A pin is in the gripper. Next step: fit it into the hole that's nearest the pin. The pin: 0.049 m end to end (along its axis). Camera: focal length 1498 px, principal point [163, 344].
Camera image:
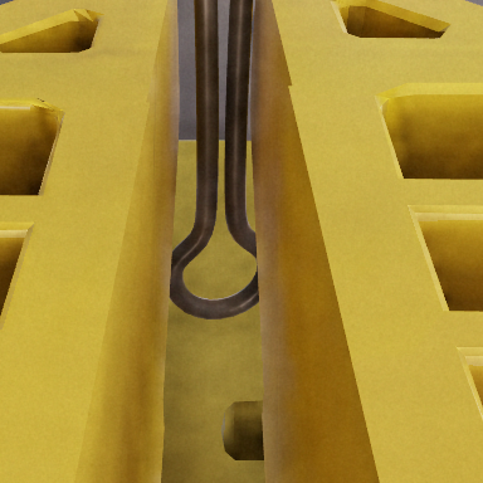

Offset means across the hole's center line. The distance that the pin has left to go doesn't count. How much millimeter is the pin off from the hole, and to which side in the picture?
7 mm to the left

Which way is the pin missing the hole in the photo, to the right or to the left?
It's missing it to the left.

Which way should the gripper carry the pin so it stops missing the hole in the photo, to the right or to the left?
It should carry it to the right.

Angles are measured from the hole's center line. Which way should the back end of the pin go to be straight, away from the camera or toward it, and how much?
Toward the camera, 18 degrees.
